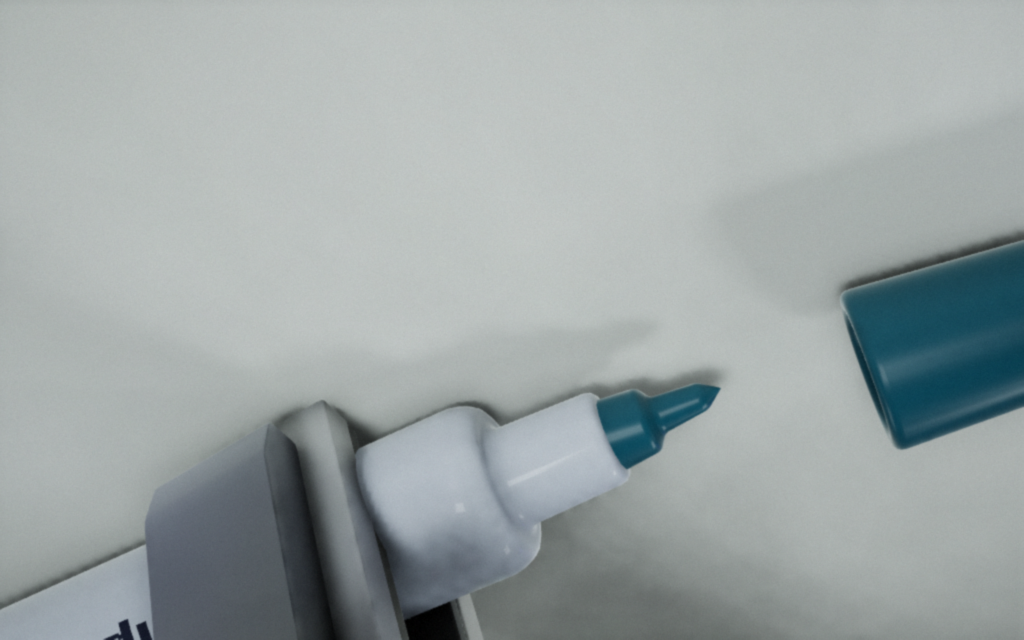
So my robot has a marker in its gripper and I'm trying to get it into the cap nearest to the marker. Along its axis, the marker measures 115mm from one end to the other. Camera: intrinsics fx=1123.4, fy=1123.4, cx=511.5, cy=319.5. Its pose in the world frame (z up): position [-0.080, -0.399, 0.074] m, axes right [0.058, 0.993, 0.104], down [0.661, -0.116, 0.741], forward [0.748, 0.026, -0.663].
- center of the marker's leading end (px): [721, 388]
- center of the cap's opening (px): [865, 372]
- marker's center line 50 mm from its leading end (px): [299, 568]
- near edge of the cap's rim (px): [869, 371]
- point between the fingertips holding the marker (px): [300, 508]
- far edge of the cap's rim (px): [862, 372]
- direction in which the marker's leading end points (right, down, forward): [0.89, -0.41, -0.21]
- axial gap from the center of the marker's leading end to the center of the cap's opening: 13.6 mm
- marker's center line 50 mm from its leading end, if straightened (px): [285, 529]
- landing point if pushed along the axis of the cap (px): [854, 344]
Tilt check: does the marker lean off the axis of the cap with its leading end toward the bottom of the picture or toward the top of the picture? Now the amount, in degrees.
up, 5 degrees
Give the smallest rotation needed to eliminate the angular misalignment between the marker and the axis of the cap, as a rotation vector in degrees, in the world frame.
[4, 1, -3]
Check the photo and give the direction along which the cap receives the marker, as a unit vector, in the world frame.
[-0.33, 0.94, 0.00]
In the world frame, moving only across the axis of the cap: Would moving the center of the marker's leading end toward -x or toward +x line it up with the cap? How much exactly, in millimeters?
0.0 mm
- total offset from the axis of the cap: 3.5 mm
